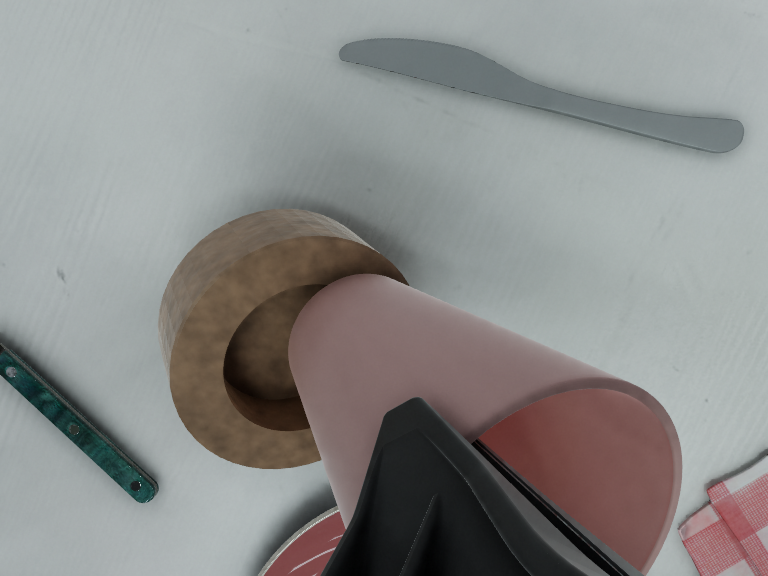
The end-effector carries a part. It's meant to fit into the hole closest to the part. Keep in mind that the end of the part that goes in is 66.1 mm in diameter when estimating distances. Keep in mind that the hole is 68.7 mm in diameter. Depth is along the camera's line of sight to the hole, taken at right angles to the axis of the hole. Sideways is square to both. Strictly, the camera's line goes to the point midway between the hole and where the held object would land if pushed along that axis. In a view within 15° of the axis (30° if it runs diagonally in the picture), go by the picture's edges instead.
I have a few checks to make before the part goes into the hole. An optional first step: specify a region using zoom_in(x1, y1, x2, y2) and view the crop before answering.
zoom_in(80, 60, 510, 490)
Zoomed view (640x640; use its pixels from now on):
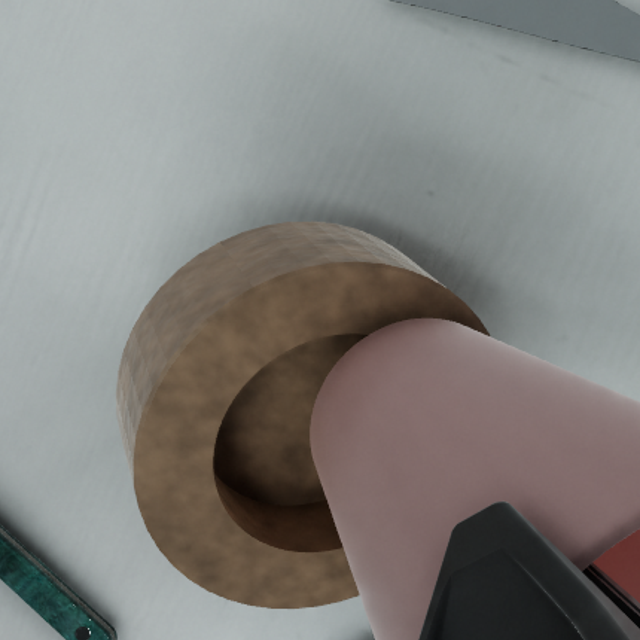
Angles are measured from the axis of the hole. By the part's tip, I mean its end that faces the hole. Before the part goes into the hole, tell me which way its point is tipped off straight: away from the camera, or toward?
Away
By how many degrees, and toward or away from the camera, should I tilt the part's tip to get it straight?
4.3 degrees, toward the camera.
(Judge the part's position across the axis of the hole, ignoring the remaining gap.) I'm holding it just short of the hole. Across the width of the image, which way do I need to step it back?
To the left.
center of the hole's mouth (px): [337, 447]
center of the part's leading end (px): [412, 418]
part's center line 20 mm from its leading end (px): [440, 447]
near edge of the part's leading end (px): [355, 340]
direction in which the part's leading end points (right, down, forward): [-0.40, -0.31, 0.87]
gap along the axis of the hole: 4.2 mm
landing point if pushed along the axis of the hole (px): [407, 412]
